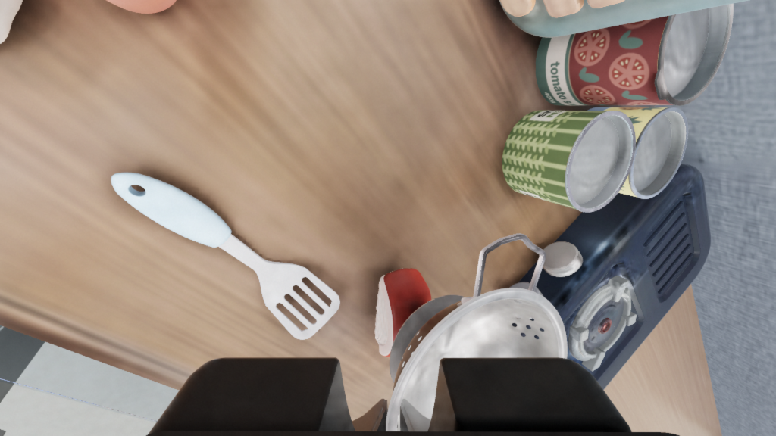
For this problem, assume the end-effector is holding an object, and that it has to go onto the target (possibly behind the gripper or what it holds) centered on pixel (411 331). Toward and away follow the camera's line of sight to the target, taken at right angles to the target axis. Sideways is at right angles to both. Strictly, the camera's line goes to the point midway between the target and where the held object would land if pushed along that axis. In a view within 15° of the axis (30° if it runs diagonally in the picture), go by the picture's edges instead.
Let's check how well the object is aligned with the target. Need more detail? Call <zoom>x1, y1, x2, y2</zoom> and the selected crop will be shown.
<zoom>350, 256, 530, 436</zoom>
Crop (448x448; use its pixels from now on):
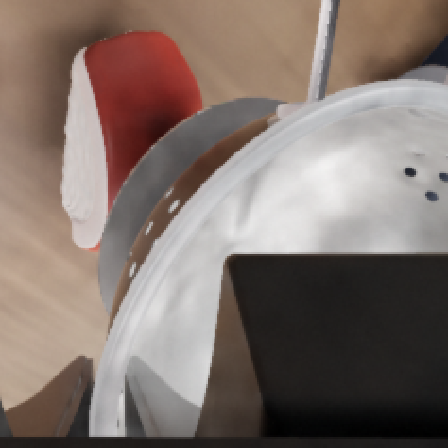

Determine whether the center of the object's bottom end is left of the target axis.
No

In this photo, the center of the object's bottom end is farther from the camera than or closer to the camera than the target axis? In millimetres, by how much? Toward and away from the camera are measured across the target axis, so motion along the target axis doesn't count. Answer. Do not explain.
Closer, 2.0 mm

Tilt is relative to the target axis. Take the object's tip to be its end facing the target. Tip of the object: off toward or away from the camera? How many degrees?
Away, 5°

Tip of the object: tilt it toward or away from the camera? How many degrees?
Toward, 5°
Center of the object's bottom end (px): (223, 226)
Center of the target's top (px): (152, 189)
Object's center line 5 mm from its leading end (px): (236, 239)
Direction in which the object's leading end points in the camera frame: [-0.42, -0.20, 0.88]

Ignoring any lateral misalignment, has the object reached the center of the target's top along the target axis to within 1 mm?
No
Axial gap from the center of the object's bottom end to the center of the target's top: 22.9 mm
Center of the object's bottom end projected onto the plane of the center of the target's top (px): (169, 166)
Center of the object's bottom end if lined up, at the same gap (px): (204, 252)
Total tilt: 6°
